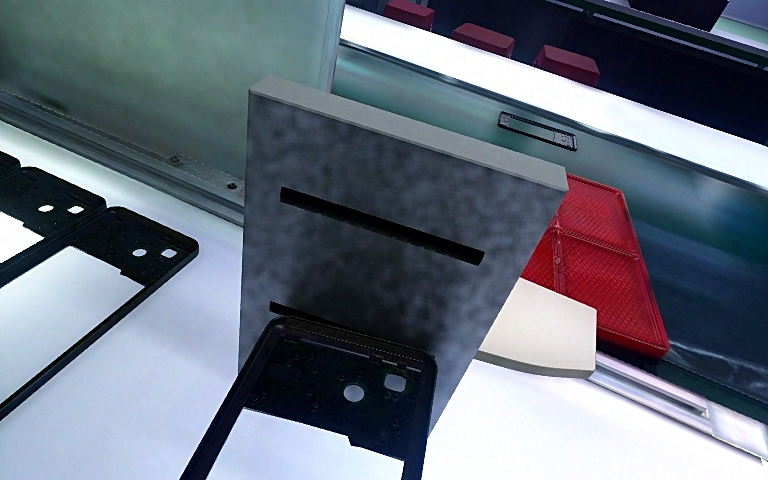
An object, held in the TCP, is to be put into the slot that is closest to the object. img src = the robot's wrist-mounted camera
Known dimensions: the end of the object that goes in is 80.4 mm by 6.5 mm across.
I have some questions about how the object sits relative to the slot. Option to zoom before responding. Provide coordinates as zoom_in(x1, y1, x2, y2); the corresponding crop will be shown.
zoom_in(200, 160, 520, 480)
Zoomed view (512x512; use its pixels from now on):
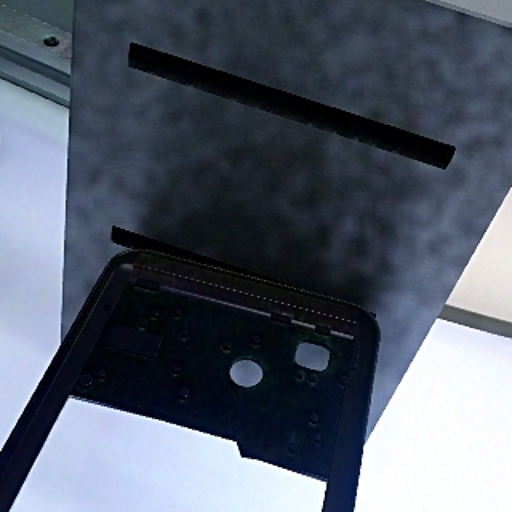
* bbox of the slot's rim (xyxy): [110, 225, 377, 329]
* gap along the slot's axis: 0.4 mm
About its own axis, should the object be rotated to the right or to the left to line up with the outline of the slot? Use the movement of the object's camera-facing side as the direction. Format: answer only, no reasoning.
right
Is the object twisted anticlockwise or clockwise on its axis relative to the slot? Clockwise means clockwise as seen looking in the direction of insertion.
anticlockwise
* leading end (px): (248, 281)
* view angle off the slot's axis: 51 degrees
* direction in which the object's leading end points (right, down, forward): [0.21, -0.58, 0.78]
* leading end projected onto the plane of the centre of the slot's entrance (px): (249, 280)
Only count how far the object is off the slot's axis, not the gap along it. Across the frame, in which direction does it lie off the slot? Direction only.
right
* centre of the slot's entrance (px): (241, 277)
